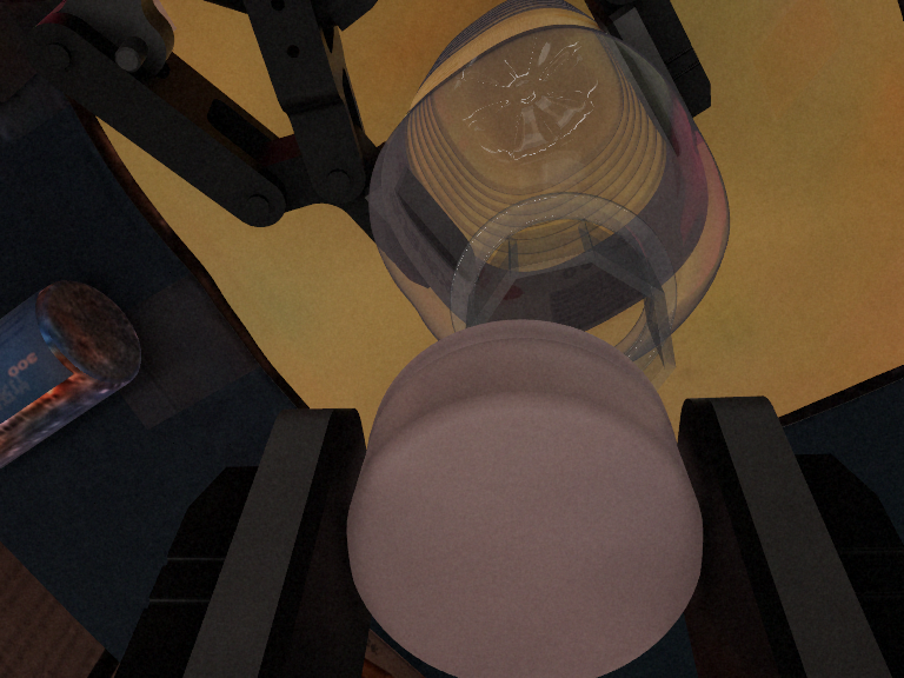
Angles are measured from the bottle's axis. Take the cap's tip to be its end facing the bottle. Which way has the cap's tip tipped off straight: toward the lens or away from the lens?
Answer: Away from the lens, by 1.7°.

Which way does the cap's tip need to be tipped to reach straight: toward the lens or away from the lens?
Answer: Toward the lens, by 1.7°.

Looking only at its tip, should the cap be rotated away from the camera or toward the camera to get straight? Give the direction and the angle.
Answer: Toward the camera, 1.7°

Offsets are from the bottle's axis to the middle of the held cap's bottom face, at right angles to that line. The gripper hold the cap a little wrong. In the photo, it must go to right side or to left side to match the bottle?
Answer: Right side

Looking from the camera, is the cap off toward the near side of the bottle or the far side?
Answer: Far side

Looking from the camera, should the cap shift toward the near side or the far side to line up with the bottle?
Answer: Near side

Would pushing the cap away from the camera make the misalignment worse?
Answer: Yes
